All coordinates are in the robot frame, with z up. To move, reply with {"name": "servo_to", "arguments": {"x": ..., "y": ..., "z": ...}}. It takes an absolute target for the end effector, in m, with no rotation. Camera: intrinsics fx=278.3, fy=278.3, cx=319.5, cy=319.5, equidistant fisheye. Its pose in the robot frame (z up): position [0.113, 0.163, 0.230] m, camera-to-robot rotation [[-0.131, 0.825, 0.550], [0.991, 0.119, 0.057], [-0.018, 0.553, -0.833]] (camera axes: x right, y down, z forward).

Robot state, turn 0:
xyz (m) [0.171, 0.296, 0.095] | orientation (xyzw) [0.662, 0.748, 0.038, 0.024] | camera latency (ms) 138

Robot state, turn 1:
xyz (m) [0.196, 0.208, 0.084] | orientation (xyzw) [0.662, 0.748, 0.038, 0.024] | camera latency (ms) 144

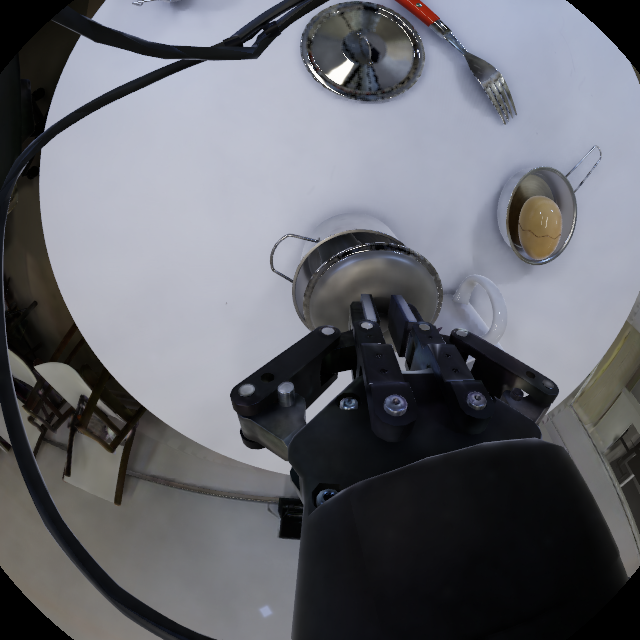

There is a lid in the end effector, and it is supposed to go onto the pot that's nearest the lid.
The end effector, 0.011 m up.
{"name": "servo_to", "arguments": {"x": 0.196, "y": 0.208, "z": 0.095}}
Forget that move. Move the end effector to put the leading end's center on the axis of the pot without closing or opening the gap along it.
{"name": "servo_to", "arguments": {"x": 0.195, "y": 0.198, "z": 0.084}}
